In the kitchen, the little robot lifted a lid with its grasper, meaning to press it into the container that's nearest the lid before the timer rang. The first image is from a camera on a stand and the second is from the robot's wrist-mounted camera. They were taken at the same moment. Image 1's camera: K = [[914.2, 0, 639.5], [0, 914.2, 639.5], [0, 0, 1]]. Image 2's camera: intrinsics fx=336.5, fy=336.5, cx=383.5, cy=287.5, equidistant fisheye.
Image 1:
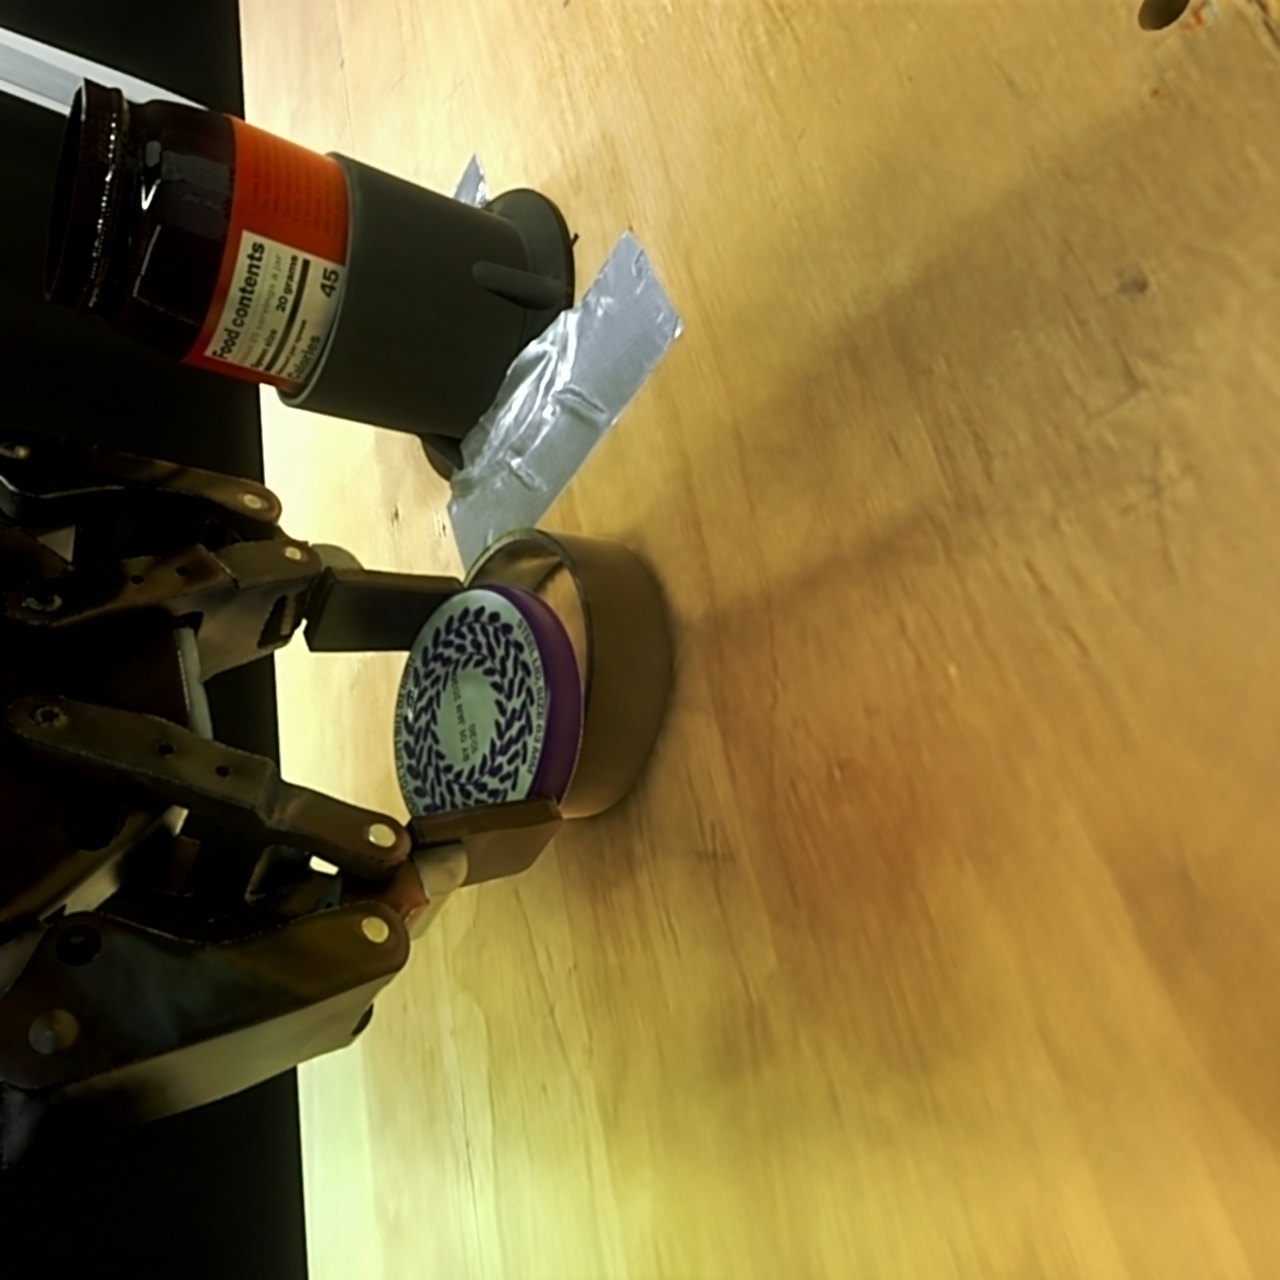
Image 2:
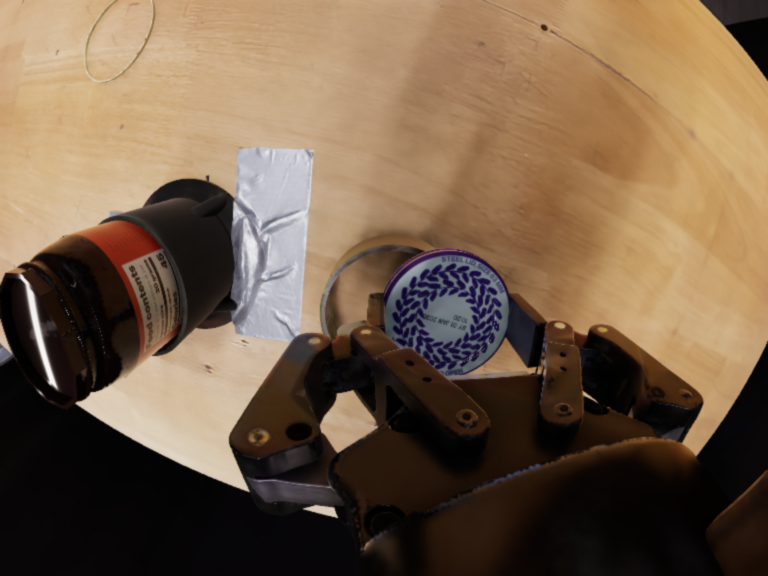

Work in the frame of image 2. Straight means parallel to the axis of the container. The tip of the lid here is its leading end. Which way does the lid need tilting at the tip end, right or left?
Right
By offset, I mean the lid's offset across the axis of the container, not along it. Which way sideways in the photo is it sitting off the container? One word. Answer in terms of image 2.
right
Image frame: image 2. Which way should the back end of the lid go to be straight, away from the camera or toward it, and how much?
Away from the camera, 4 degrees.
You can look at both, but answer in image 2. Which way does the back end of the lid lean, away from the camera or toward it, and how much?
Toward the camera, 4 degrees.
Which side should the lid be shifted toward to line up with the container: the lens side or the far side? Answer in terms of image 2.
the far side
